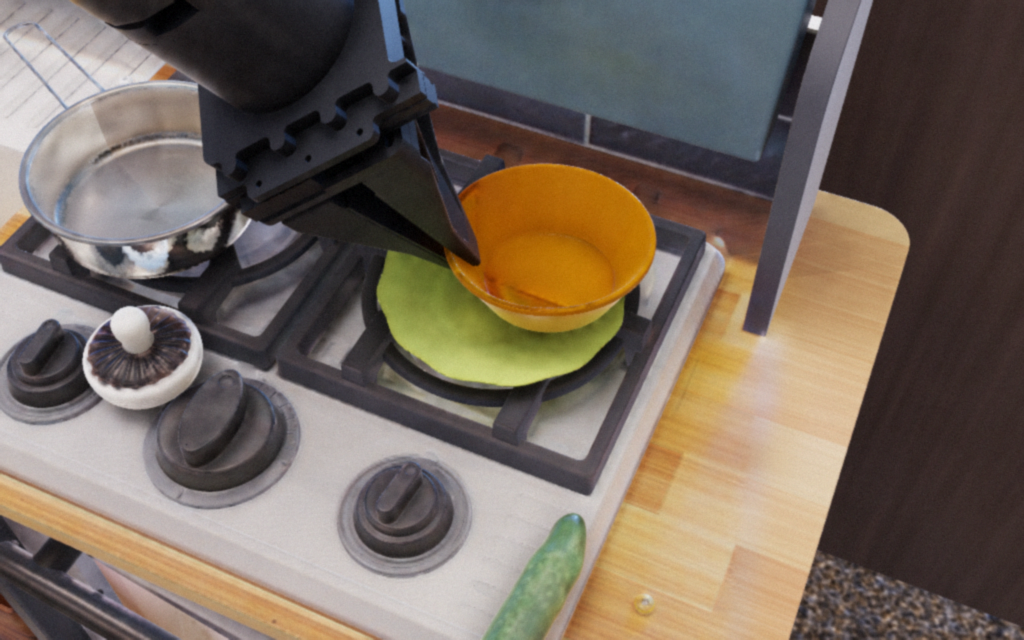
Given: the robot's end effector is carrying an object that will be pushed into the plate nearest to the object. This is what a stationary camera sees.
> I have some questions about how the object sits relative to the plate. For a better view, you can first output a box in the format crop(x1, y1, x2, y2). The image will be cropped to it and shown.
crop(250, 60, 740, 550)
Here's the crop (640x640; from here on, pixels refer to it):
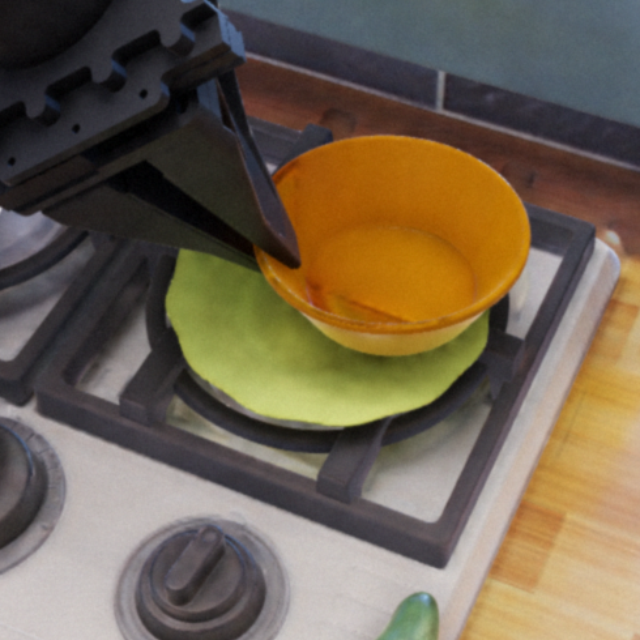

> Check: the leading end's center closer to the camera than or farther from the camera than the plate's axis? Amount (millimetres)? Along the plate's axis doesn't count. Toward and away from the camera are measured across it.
Closer, 5.5 mm

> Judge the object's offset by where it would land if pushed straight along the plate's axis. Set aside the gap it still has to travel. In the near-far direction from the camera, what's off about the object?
It's too near the camera.
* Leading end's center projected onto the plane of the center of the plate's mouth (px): [389, 302]
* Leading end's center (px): [390, 291]

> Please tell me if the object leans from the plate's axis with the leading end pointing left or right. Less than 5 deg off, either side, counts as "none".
none

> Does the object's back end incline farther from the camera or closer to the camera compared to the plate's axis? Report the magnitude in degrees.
Farther, 4 deg

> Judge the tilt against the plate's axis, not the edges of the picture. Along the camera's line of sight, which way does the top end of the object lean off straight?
Away from the camera
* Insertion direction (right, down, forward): [0.01, 0.63, 0.78]
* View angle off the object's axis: 45 deg
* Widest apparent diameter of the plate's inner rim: 263 px
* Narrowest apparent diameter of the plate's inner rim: 200 px
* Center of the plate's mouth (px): [337, 288]
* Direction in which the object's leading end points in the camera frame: [0.02, 0.68, 0.73]
